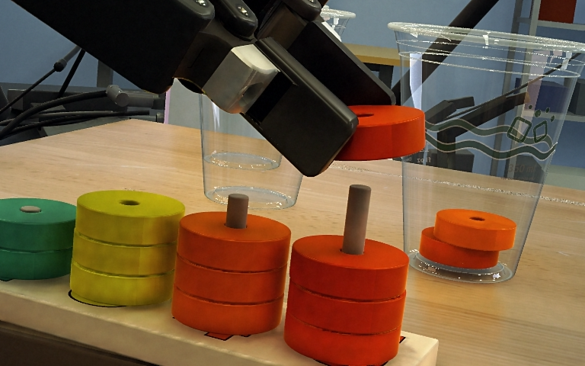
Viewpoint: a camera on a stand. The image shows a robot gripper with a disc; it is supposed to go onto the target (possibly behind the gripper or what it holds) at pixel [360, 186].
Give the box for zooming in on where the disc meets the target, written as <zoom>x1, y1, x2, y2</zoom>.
<zoom>300, 60, 480, 240</zoom>
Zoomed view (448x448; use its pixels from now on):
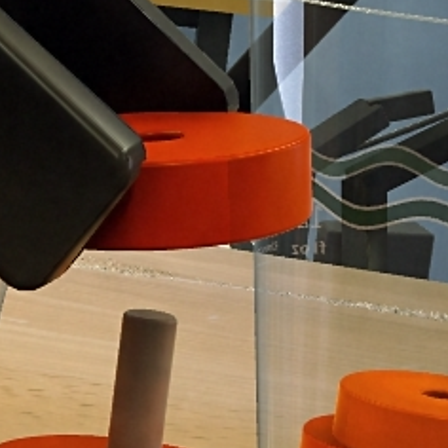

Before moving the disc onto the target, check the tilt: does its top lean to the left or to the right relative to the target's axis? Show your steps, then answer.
Lower end at [157, 219]
10 mm back along its center line: [153, 137]
If it were straight, that would be at [167, 137]
The difference has a component of 13.1 px to the left
At about 8.45 px/mm, that's 13.1 / 8.45 = 1.6 mm
Its top leans asin(1.6 / 10) = 9° that way, so its lower end points to the right
Answer: left

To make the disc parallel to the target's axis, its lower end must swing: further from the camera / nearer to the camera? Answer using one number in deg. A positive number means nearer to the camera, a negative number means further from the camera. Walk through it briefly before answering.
Lower end at [157, 219]
10 mm back along its center line: [153, 137]
If it were straight, that would be at [167, 137]
The difference has a component of 0.4 px nearer to the camera
At about 1.06 px/mm, that's 0.4 / 1.06 = 0.4 mm
Its top leans asin(0.4 / 10) = 2° that way, so its lower end points further from the camera
Answer: 2

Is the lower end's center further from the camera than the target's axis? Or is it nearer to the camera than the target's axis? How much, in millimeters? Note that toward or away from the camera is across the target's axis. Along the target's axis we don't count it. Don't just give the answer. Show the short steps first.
Lower end at [157, 219], target at [151, 314]
Gap along the axis ≈ 13.0 mm
Pushed straight on, it lands at [143, 325]
Its miss has a component of 12.6 px nearer to the camera
Scale that way ≈ 1.62 px/mm
Offset = 12.6 / 1.62 = 7.8 mm
Answer: 7.8 mm nearer

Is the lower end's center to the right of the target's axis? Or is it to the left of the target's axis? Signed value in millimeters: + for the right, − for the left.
-0.7

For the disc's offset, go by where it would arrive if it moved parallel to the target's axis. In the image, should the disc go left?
No
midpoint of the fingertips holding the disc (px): [151, 200]
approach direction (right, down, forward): [-0.11, 0.97, 0.20]
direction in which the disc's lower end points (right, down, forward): [0.05, 0.97, 0.23]
